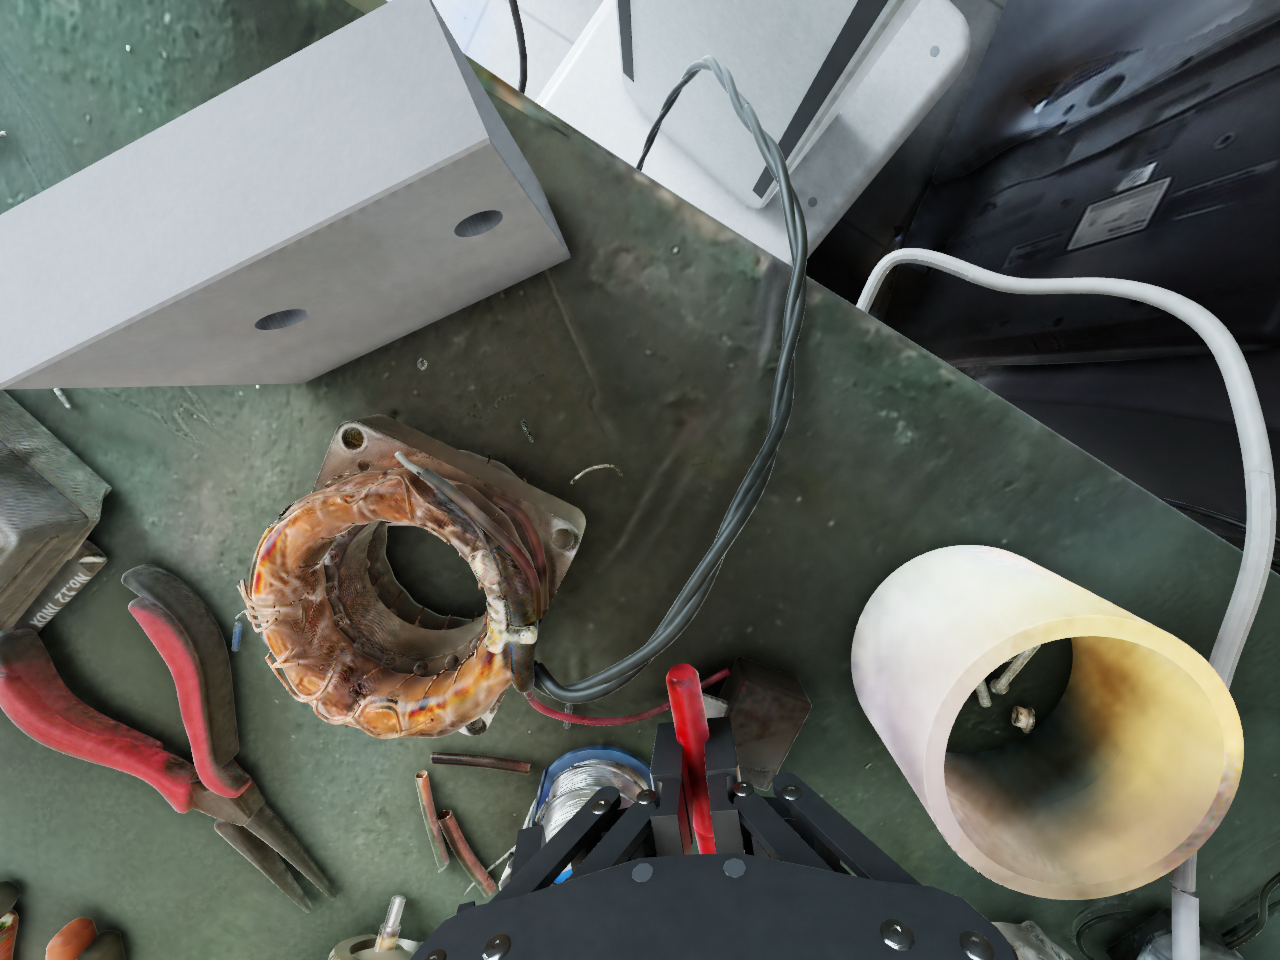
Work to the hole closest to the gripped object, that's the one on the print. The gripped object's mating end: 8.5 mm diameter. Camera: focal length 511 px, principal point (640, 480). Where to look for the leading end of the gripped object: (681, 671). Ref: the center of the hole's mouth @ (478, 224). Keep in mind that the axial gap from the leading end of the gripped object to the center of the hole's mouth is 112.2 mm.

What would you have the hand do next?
Tilt the gripped object's rear end 12° to the right and 5° nearer to the camera, pivoting on its leading end. Then slide it straight in.
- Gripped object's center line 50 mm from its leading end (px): (711, 830)
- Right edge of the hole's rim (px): (503, 214)
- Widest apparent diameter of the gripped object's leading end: 33 px
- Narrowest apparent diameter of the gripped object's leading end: 20 px
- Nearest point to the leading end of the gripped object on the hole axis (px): (681, 671)
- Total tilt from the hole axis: 13°
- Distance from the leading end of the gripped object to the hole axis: 0.1 mm
